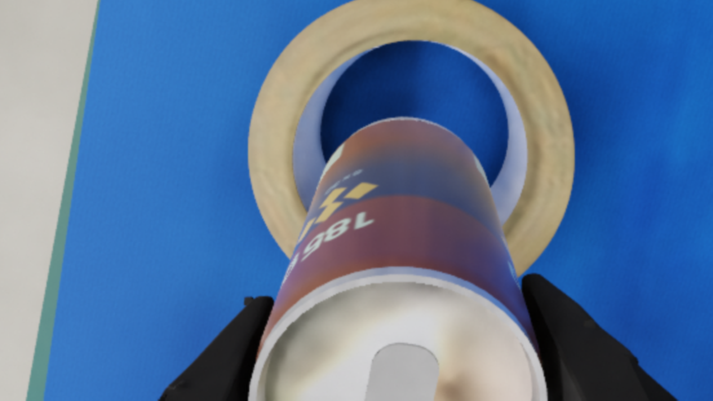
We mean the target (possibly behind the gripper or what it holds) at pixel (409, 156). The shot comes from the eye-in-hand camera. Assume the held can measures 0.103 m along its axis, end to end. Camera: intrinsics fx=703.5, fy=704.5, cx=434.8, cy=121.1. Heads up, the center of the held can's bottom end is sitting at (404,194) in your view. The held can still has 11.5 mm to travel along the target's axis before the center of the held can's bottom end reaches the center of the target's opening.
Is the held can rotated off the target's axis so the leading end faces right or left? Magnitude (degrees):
2° left

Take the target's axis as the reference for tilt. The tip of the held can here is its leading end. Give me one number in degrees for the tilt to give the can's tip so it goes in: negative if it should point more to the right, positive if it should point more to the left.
-2°

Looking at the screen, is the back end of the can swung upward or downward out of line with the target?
downward

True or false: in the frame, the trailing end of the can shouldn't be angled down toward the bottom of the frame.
True

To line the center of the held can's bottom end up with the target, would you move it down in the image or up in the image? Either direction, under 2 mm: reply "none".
Up

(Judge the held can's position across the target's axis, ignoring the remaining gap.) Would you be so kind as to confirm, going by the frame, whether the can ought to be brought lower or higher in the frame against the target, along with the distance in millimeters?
Higher, 10.2 mm
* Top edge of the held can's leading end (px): (404,116)
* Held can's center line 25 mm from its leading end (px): (403,227)
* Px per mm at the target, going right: 3.1
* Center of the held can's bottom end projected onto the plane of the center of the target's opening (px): (405,187)
